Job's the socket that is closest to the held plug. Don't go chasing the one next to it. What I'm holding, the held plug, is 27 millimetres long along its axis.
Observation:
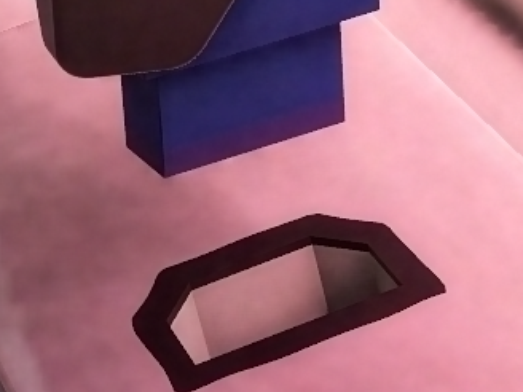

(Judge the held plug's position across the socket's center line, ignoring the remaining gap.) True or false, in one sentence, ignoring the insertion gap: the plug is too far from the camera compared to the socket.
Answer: True, it is too far from the camera.
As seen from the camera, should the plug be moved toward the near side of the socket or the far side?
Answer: near
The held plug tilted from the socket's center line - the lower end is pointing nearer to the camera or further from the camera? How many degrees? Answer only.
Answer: nearer, 5°
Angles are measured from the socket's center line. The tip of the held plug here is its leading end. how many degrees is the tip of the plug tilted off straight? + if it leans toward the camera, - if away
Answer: +5°
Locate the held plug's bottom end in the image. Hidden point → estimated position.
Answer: (228, 129)
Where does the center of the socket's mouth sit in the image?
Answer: (273, 291)
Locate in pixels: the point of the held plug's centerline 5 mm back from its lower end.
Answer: (225, 75)
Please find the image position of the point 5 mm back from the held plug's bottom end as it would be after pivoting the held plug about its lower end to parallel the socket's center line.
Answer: (215, 79)
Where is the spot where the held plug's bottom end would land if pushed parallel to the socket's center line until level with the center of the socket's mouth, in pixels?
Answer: (267, 280)
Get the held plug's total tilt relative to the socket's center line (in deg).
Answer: 11°
